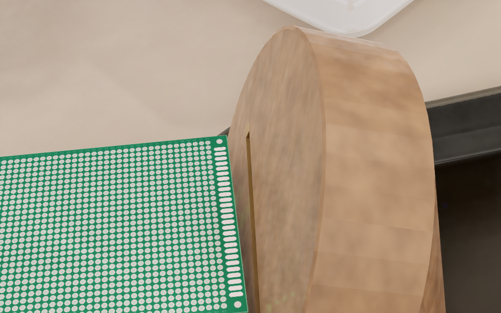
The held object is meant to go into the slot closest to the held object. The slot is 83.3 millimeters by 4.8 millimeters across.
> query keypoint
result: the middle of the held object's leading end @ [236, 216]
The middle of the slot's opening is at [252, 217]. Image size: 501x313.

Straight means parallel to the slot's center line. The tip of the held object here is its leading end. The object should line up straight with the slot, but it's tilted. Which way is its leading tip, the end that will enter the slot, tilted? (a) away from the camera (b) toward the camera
b
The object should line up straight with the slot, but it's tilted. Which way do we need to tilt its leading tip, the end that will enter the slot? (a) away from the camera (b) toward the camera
a
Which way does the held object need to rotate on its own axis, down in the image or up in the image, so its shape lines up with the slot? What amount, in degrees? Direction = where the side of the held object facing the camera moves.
down, 1°
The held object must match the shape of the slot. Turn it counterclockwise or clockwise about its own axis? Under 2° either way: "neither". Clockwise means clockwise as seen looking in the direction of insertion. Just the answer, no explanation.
neither
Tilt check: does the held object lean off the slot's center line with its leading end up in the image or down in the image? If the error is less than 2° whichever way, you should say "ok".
up
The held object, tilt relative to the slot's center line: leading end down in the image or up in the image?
up
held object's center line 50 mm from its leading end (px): [102, 230]
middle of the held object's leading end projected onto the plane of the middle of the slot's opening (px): [252, 218]
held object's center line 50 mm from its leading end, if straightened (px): [102, 199]
